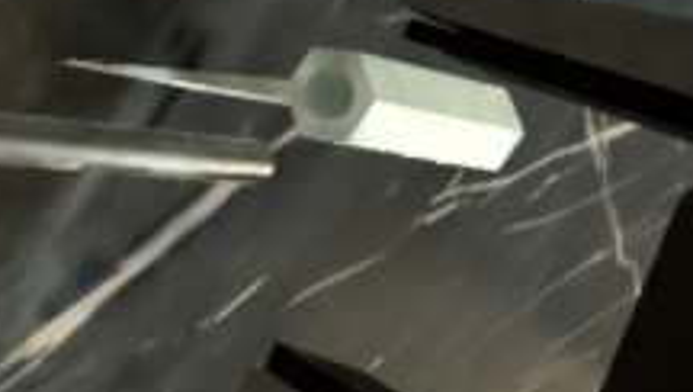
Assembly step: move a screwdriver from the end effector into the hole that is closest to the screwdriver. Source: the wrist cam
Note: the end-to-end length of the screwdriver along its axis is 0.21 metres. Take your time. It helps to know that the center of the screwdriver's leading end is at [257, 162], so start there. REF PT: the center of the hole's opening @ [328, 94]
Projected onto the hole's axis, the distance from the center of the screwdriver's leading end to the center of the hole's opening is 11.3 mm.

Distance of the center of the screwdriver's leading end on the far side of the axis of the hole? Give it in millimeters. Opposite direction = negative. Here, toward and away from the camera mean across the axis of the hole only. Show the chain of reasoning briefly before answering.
Leading end at [257, 162], hole at [328, 94]
Gap along the axis ≈ 11.3 mm
Pushed straight in, it lands at [306, 170]
Its miss has a component of 10.0 px away from the camera
Scale that way ≈ 7.18 px/mm
Offset = 10.0 / 7.18 = 1.4 mm
Final answer: 1.4
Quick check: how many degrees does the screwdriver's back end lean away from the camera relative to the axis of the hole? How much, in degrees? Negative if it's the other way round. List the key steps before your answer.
Leading end at [257, 162]
30 mm back along its center line: [118, 149]
If it were straight, that would be at [109, 138]
The difference has a component of 10.0 px towards the camera
At about 7.44 px/mm, that's 10.0 / 7.44 = 1.3 mm
Its back end leans asin(1.3 / 30) = 2° that way, so its leading end points away from the camera
Final answer: -2
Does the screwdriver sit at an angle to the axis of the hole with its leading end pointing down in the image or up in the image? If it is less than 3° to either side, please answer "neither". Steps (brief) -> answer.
Leading end at [257, 162]
30 mm back along its center line: [118, 149]
If it were straight, that would be at [109, 138]
The difference has a component of 9.0 px down in the image
At about 9.1 px/mm, that's 9.0 / 9.1 = 1.0 mm
Its back end leans asin(1.0 / 30) = 2° that way, so its leading end points up in the image
Final answer: neither
